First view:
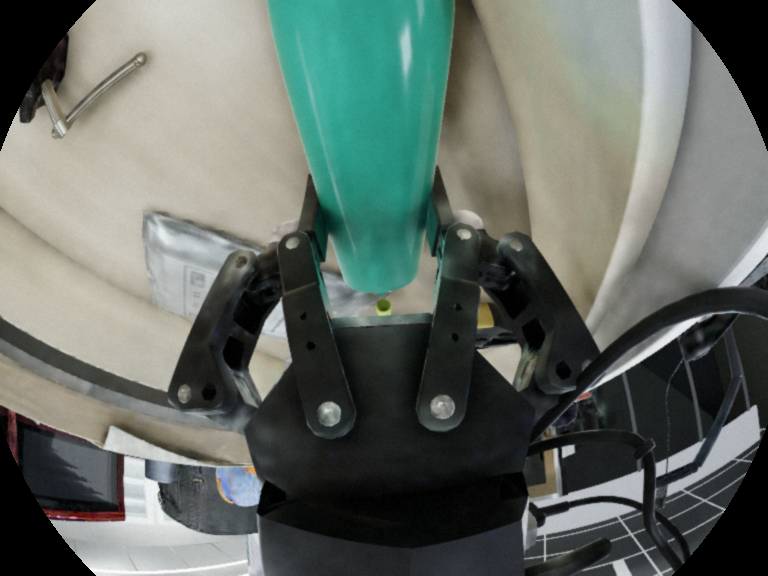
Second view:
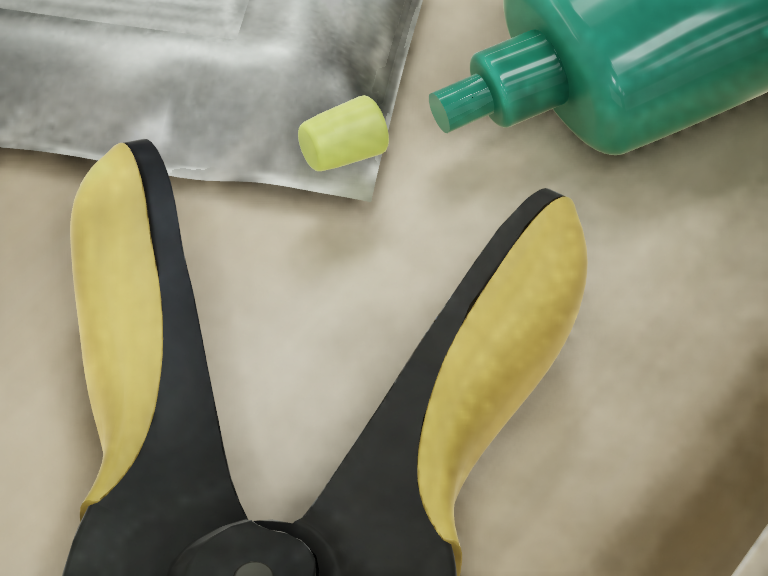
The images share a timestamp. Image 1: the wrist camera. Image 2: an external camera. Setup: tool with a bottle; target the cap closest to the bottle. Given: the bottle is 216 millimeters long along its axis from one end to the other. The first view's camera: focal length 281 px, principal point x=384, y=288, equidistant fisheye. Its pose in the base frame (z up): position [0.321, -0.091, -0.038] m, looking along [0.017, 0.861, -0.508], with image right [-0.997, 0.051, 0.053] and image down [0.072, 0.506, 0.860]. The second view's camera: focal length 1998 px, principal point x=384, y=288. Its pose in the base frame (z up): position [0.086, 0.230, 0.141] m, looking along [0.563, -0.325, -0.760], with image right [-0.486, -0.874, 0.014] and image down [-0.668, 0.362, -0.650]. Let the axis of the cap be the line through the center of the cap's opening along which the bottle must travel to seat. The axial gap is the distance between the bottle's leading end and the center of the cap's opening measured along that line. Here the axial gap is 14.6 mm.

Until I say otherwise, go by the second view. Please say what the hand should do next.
Swing the bottle's rear end 3 degrees down in the image and 5 degrees away from the camera, pivoting on its leading end. Shift the bottle 2.4 mm up in the image and 3.4 mm toward the camera. Then push it straight in.
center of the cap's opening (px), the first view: x=383, y=305
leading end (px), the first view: x=381, y=290
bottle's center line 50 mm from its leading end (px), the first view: x=378, y=251
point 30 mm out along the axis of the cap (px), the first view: x=381, y=283
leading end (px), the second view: x=439, y=113
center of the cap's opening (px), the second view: x=375, y=123
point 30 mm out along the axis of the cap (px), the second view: x=508, y=75
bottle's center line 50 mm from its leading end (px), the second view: x=653, y=20
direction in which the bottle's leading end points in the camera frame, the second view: [-0.88, 0.40, -0.24]
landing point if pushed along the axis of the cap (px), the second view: x=374, y=137
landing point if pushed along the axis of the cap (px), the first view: x=382, y=300
